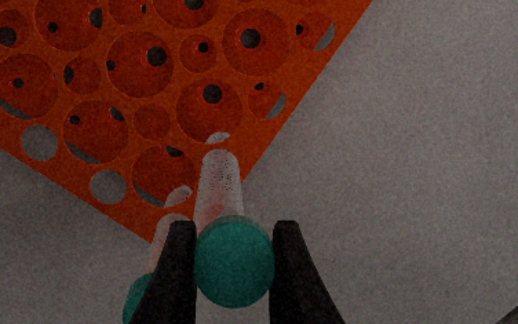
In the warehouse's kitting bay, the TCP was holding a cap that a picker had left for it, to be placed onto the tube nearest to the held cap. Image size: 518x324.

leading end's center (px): (233, 256)
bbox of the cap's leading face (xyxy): [193, 214, 273, 298]
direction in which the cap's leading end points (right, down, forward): [0.01, 0.14, 0.99]
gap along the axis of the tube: 0.0247 m
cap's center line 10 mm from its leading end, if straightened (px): (234, 276)
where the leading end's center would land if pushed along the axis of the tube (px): (232, 216)
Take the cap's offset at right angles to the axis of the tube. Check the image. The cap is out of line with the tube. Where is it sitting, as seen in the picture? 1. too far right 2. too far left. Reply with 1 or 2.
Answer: 1
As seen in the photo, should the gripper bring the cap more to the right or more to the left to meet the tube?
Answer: It should bring it more to the left.
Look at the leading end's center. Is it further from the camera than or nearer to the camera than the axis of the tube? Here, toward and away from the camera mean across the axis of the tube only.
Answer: nearer
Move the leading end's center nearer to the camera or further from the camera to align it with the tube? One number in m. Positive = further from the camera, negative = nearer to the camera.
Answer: 0.0035
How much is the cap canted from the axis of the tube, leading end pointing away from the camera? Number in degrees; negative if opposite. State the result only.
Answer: 17
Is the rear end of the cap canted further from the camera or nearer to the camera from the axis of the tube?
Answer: nearer
